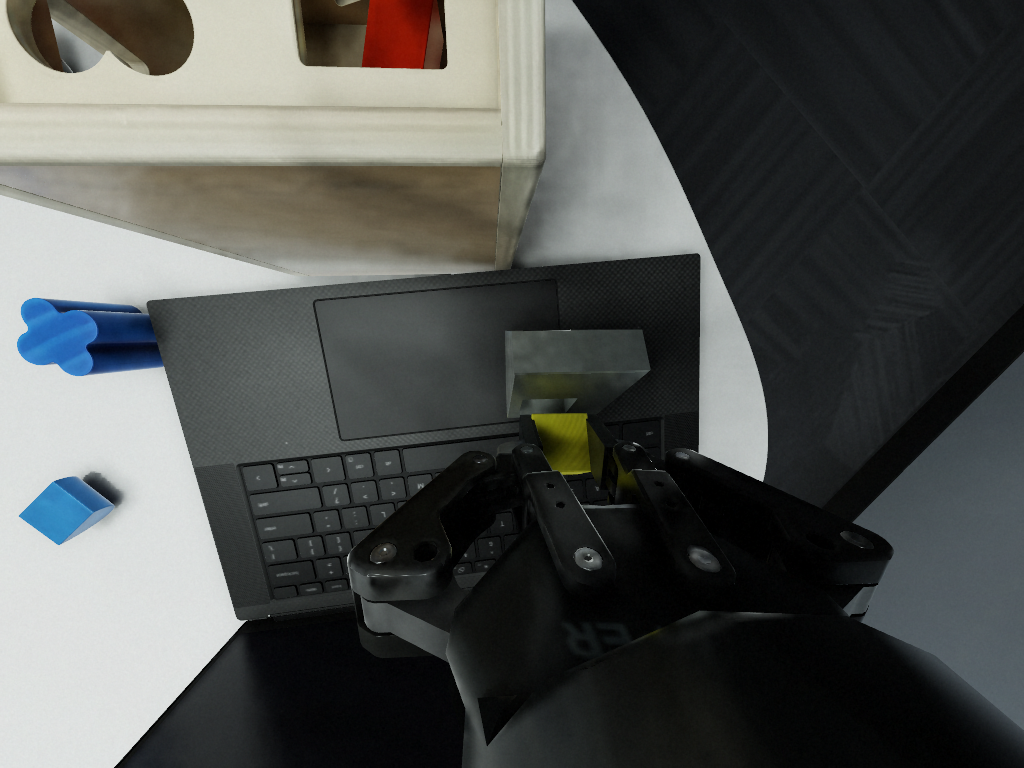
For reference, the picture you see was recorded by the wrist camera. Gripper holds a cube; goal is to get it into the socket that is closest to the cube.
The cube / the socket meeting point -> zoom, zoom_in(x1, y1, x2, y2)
zoom_in(460, 340, 620, 500)
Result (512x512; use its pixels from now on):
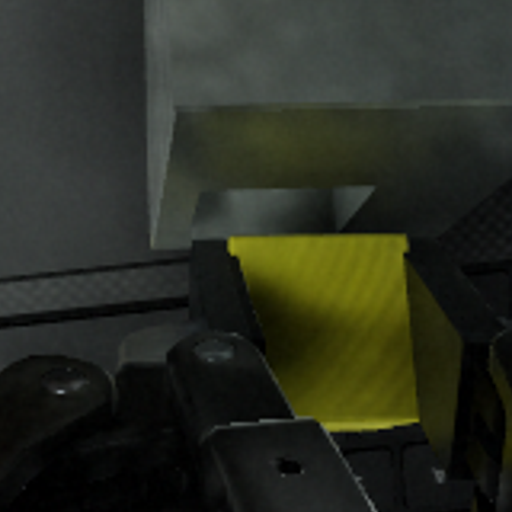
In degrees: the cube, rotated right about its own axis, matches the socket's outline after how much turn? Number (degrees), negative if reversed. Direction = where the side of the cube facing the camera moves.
+1
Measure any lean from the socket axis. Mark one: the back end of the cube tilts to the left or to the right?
left
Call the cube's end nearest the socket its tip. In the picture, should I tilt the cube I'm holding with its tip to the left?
Yes
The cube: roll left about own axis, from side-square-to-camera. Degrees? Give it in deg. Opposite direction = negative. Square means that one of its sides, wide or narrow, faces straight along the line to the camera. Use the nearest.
-11
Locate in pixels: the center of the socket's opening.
(274, 214)
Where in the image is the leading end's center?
(302, 253)
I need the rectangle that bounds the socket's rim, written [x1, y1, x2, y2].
[186, 186, 377, 238]
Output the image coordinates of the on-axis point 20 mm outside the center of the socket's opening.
(284, 324)
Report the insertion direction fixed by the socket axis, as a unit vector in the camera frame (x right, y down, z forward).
[-0.05, -0.94, 0.34]
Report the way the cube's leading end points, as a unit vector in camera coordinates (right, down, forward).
[-0.02, -0.95, 0.31]
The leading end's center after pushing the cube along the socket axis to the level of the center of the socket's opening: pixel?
(297, 204)
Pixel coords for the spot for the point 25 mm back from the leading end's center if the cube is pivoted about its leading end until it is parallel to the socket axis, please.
(316, 400)
